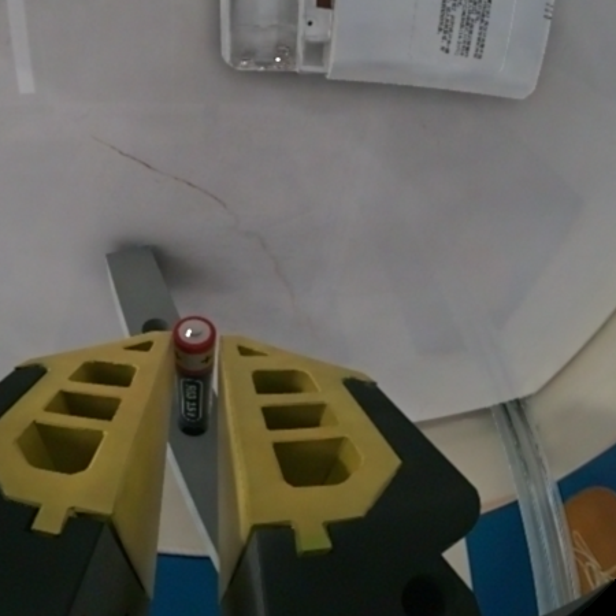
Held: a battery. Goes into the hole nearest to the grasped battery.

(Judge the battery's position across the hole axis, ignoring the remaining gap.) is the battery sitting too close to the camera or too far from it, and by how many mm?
too close to the camera, 2 mm
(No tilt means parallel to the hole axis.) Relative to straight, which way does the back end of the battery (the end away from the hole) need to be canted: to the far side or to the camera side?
Camera side
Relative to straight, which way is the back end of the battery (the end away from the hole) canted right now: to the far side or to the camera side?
Far side
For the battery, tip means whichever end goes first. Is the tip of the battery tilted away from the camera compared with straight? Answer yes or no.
no
